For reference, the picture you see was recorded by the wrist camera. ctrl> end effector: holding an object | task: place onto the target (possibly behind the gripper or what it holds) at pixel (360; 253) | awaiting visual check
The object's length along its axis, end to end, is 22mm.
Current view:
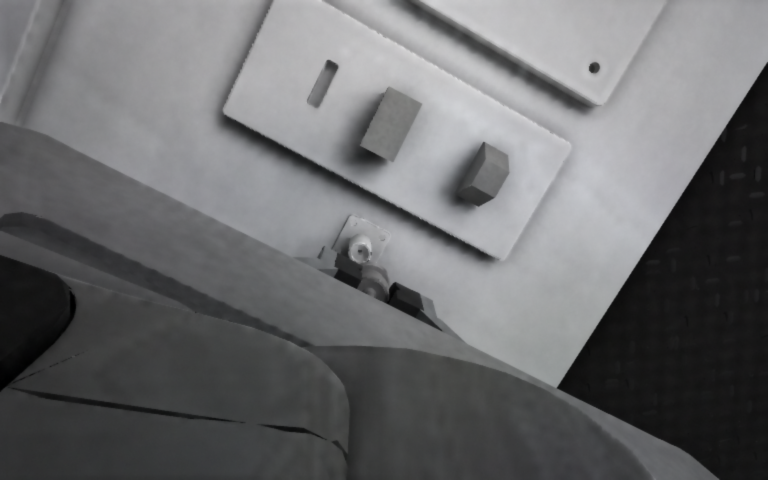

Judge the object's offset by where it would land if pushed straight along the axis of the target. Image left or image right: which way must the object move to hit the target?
Image left
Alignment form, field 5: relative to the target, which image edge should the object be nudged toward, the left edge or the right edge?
Left edge
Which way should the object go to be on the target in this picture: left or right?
left
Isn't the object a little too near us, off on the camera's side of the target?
No
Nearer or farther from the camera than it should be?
farther
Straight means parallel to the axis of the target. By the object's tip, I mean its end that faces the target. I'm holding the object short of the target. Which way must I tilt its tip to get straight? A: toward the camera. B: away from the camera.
B
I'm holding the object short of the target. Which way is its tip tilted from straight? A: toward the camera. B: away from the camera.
A
